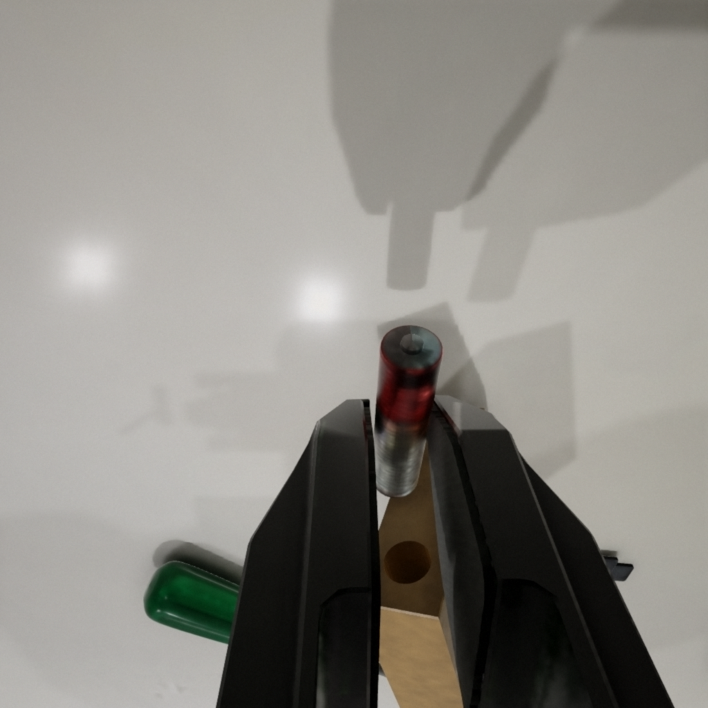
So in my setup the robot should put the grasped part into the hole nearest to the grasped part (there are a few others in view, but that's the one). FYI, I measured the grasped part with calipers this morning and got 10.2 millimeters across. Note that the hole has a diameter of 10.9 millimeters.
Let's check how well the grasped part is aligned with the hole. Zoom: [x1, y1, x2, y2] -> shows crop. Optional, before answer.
[190, 330, 540, 680]
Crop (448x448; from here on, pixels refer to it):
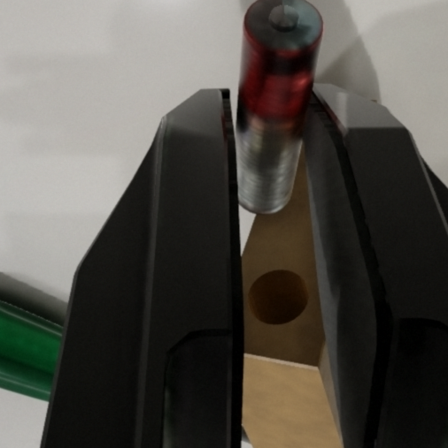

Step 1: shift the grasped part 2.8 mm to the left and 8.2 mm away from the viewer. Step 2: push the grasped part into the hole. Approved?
No. That move goes the wrong way. Tilt the grasped part's tail end 12° to the left and 17° away from the viewer, pivoting on its leading end. Shift the grasped part 2.8 mm to the left and 8.2 mm toward the viewer. Then push it straight in.
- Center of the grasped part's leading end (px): (261, 189)
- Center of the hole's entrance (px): (277, 296)
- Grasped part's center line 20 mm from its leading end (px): (270, 124)
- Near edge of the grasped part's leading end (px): (268, 217)
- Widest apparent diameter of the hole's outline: 62 px
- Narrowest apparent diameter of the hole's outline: 53 px
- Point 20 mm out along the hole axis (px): (253, 221)
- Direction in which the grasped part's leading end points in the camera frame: [-0.01, 0.66, 0.75]
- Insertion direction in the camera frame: [0.25, 0.80, 0.54]
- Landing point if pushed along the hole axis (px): (281, 254)
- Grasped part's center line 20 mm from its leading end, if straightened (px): (234, 102)
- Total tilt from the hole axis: 21°
